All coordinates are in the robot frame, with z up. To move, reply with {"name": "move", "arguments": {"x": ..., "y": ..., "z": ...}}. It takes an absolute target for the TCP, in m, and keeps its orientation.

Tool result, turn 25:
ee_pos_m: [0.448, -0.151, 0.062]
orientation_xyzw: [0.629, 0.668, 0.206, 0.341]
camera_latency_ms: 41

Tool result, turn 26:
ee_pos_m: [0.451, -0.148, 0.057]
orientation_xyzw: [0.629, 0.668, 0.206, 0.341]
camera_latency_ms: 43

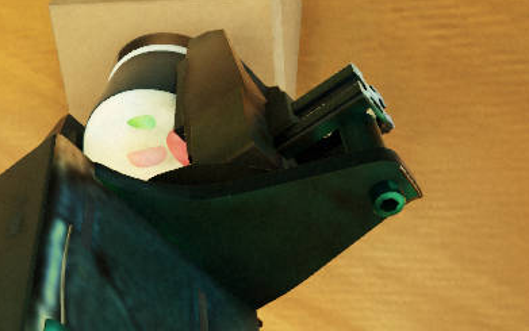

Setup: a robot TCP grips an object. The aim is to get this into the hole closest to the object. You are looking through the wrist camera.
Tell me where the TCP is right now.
[0.451, -0.148, 0.057]
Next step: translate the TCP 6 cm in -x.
{"name": "move", "arguments": {"x": 0.391, "y": -0.148, "z": 0.057}}
